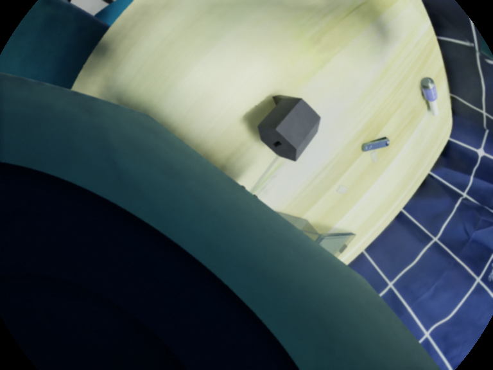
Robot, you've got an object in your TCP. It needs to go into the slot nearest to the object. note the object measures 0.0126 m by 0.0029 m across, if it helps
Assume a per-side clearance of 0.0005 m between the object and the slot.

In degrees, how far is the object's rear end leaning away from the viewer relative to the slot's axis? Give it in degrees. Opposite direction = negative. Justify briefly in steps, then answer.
If it were straight, the object would be seen about 70° from end-on
It's seen about 78° from end-on
Its rear end leans 78 - 70 = 8° away from the viewer, so its leading end points toward the viewer
=> 8

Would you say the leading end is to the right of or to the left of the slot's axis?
Right
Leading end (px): (277, 156)
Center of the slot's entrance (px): (277, 144)
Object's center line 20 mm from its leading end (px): (263, 175)
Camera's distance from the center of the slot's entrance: 16.3 cm
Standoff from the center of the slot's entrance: 8.1 mm
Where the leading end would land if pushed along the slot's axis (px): (283, 149)
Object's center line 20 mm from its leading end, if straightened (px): (263, 174)
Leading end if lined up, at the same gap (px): (271, 151)
